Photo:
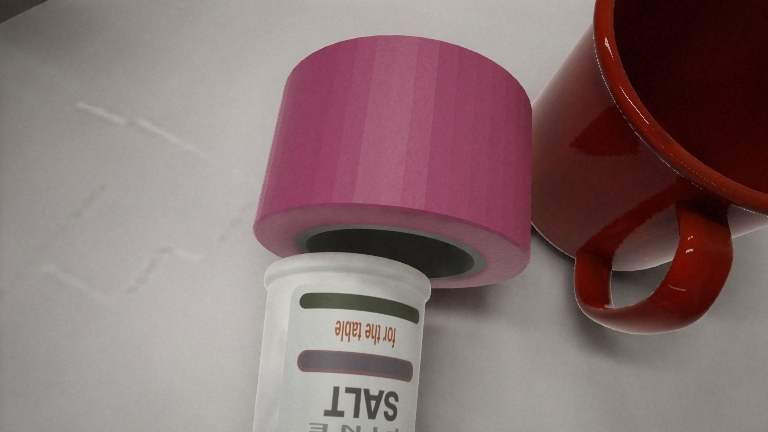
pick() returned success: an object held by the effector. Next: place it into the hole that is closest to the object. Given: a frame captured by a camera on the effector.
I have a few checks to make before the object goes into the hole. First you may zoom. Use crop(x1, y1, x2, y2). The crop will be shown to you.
crop(200, 62, 570, 432)
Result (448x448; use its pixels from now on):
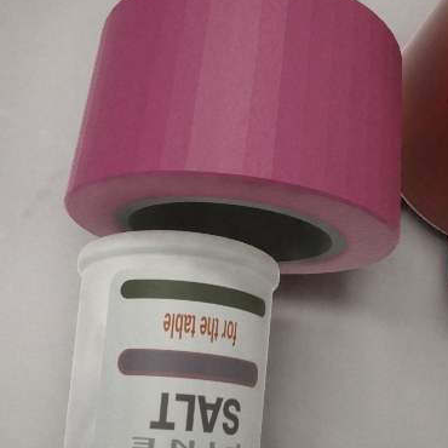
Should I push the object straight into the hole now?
Not yet. Tilt the object's tail end 3° left and 5° away from the camera, pivoting on its leading end. Move the object 10 mm right and 4 mm toward the camera. Then guide it straight in.
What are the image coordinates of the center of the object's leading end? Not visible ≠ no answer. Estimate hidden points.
(180, 262)
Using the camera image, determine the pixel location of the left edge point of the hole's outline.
(128, 223)
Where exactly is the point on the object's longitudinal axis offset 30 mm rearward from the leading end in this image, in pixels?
(166, 403)
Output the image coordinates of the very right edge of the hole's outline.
(329, 249)
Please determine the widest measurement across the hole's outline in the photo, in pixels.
205 px
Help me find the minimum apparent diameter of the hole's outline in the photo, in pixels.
55 px
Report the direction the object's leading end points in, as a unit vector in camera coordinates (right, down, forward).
[0.07, -0.91, 0.42]
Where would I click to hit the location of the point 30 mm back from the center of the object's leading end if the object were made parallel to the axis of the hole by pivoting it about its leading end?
(160, 403)
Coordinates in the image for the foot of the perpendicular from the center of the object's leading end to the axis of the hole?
(225, 264)
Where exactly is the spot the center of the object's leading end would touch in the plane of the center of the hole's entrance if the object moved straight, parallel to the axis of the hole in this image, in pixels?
(184, 235)
